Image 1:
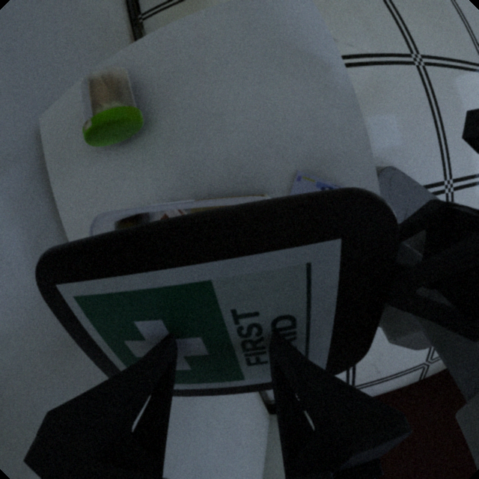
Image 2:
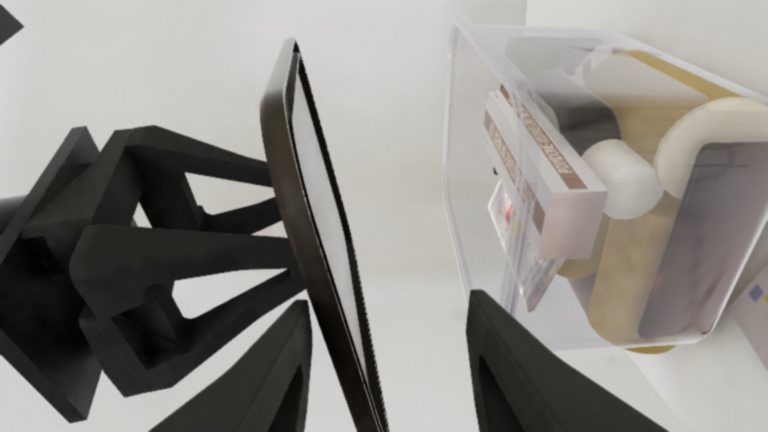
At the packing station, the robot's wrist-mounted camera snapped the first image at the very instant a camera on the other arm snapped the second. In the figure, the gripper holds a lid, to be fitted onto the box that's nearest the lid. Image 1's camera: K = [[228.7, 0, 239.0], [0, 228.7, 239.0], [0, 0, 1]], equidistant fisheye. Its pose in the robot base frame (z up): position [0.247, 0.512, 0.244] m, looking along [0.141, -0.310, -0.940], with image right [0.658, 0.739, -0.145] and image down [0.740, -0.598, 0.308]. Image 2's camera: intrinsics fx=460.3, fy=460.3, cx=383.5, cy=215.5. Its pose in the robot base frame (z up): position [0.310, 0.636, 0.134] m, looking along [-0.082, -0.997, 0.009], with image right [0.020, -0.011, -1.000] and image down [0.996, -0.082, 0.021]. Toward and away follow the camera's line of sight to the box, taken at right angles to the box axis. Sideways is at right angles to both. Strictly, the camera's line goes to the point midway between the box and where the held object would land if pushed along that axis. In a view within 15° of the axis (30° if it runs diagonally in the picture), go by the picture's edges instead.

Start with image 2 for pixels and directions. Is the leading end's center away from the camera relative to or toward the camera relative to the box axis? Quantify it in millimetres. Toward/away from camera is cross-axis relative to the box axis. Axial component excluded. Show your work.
Image 2: leading end at (335, 209), box at (464, 167)
Image 1: leading end at (213, 334), box at (179, 282)
Let g be the gap along the axis, d the offset away from image 2's camera, and s the offset downward in image 2
s ≈ 18.4 mm
In image 2 it looks 54.9 mm out along the axis: 0.99 g + 0.16 d - 0.01 s = 54.9
In image 1 it looks 11.0 mm out along the axis: 0.6 g + 0.76 d + 0.25 s = 11.0
Solving: g = 62.2 mm, d = -40.7 mm
Answer: Toward, 40.7 mm
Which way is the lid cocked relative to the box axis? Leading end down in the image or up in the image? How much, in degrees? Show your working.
Leading end at (335, 209)
10 mm back along its center line: (313, 215)
If it were straight, that would be at (312, 210)
The difference has a component of 5.3 px down in the image
At about 2.31 px/mm, that's 5.3 / 2.31 = 2.3 mm
Its rear end leans asin(2.3 / 10) = 13° that way, so its leading end points up in the image
Answer: Up, 13°
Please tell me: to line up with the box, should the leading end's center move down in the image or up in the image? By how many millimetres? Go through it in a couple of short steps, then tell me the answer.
Leading end at (335, 209), box at (464, 167)
Gap along the axis ≈ 62.7 mm
Pushed straight on, it lands at (481, 206)
Its miss has a component of 38.7 px down in the image
Scale that way ≈ 2.11 px/mm
Offset = 38.7 / 2.11 = 18.3 mm
Answer: Up, 18.3 mm
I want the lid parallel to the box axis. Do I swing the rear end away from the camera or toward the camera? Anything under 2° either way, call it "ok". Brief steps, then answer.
If it were straight, the lid would be seen about 96° from end-on
It's seen about 93° from end-on
Its rear end leans 96 - 93 = 3° toward the camera, so its leading end points away from the camera
Answer: Away
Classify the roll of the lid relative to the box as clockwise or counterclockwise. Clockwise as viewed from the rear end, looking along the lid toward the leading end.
Counterclockwise
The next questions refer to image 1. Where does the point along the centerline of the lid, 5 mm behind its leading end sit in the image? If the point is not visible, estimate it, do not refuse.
(213, 342)
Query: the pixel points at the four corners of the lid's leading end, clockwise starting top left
(25, 254), (399, 181), (360, 361), (126, 388)
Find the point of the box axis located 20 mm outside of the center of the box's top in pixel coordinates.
(169, 295)
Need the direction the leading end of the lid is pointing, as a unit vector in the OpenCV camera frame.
[-0.04, -0.45, 0.89]
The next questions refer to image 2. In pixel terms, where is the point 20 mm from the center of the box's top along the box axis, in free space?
(426, 168)
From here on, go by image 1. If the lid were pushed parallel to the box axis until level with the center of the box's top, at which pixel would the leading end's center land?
(233, 279)
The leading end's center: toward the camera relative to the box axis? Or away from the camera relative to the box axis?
Toward
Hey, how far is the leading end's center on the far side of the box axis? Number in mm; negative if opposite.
-28.6
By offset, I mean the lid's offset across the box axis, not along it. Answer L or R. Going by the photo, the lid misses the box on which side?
R
